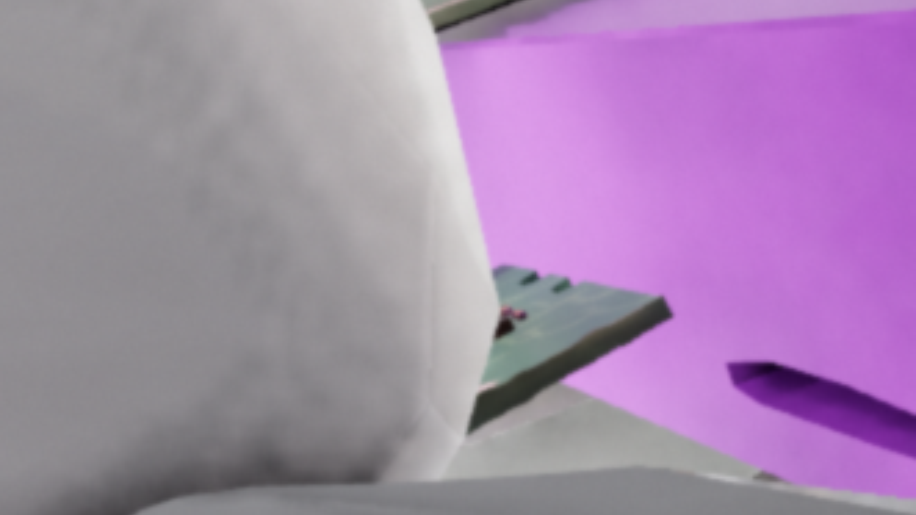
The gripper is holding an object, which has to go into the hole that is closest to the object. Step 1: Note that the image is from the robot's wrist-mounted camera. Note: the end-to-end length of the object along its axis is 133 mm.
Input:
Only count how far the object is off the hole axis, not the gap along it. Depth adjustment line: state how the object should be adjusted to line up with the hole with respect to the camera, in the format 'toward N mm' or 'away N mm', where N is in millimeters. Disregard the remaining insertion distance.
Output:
toward 3.5 mm
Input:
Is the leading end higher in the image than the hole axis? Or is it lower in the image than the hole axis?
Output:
Higher
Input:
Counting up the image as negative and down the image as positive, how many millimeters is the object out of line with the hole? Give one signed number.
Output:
-14.6 mm
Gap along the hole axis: 0.0119 m
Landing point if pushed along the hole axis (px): [726, 230]
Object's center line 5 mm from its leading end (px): [522, 318]
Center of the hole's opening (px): [824, 403]
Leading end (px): [579, 286]
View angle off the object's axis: 73 degrees
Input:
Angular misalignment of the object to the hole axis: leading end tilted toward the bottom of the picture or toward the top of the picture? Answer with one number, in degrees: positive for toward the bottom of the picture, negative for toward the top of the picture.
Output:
-9
